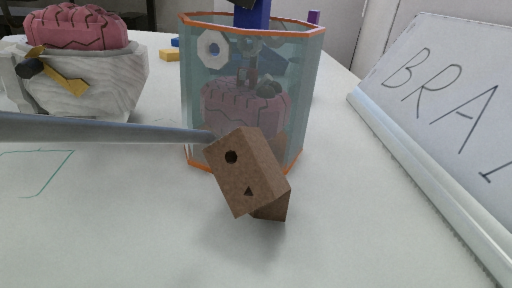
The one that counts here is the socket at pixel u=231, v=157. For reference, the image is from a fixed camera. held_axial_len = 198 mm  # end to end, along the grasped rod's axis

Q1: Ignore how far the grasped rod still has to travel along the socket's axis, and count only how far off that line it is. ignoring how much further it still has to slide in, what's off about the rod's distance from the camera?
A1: it's too far
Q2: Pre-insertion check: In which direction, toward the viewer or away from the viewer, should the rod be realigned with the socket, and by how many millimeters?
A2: Toward the viewer, 3.4 mm
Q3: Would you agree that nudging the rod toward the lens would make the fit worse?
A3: No
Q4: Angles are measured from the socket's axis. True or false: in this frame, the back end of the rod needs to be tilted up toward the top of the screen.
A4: False
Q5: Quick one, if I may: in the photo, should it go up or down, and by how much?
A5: Down, 10.4 mm
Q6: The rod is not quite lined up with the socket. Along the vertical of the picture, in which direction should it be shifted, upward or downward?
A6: Downward
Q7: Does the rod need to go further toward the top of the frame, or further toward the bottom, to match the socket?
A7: Further toward the bottom
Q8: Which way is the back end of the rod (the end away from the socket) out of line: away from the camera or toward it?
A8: Toward it
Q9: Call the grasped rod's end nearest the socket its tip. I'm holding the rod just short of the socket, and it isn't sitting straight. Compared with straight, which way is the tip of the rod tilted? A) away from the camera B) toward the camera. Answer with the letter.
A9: A
